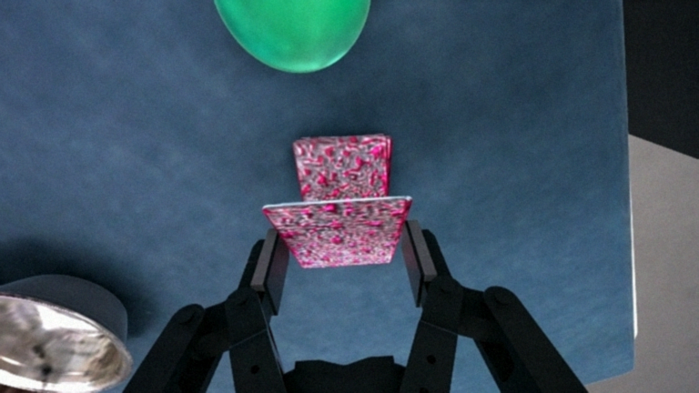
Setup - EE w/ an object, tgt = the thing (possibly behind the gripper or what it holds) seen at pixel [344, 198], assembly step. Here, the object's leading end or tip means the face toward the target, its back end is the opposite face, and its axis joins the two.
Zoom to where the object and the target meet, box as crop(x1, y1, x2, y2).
crop(140, 0, 490, 350)
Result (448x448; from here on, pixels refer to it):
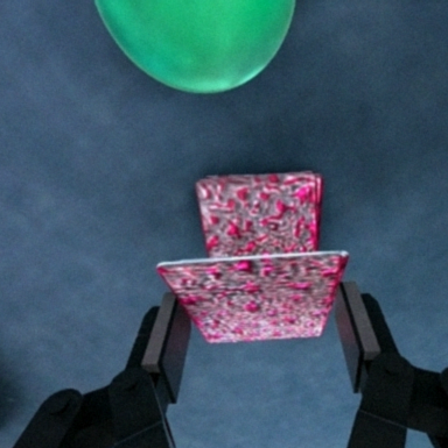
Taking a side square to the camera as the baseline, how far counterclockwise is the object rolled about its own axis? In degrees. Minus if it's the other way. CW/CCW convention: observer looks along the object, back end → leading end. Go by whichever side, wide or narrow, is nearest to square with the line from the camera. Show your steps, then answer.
Across its leading end, its midline runs from (196, 307) to (333, 299)
Square to the camera, that would run from (196, 307) to (333, 300)
So it's rolled about 1° counterclockwise
Answer: 1
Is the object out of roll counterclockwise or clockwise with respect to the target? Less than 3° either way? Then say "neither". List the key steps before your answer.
Across its leading end, its midline runs from (196, 307) to (333, 299)
Matched to the target, that would run from (196, 308) to (333, 299)
So it's rolled about 1° clockwise
Answer: neither
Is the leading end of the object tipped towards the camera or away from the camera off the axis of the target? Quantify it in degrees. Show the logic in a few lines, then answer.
If it were straight, the object would be seen about 40° from end-on
It's seen about 68° from end-on
Its back end leans 68 - 40 = 28° away from the camera, so its leading end points towards the camera
Answer: Towards, 28°
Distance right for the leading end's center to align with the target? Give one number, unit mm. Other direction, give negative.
-0.1
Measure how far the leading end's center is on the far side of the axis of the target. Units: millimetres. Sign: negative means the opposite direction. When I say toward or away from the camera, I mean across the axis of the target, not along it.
-0.9
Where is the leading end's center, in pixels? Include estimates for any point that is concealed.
(265, 303)
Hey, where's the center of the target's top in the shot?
(262, 254)
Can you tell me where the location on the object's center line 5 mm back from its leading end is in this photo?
(265, 314)
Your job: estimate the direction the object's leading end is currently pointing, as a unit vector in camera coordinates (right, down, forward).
[-0.05, -0.86, 0.50]
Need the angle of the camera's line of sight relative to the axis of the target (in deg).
32°
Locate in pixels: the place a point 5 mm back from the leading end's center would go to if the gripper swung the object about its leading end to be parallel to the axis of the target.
(265, 311)
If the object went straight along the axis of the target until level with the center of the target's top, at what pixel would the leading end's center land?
(262, 253)
